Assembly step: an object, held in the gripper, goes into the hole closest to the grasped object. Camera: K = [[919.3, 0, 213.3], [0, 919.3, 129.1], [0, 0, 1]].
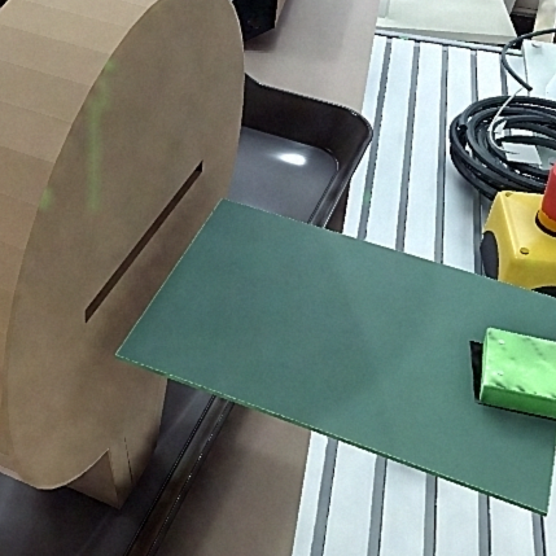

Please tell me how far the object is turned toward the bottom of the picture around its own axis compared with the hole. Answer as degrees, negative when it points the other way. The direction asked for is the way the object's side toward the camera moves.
1.0
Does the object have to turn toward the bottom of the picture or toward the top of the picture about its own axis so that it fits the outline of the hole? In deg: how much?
1.0° up
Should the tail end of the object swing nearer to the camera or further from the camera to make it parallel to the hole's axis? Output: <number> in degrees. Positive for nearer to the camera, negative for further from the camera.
-0.5
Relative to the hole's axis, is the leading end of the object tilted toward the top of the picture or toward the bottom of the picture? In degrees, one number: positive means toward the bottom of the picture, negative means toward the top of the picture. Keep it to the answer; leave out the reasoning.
0.9
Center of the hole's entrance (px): (150, 233)
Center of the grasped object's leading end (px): (173, 269)
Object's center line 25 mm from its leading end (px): (246, 293)
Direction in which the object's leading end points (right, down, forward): [-0.92, -0.25, 0.30]
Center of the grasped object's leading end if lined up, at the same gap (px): (181, 243)
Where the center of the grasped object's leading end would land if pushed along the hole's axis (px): (143, 259)
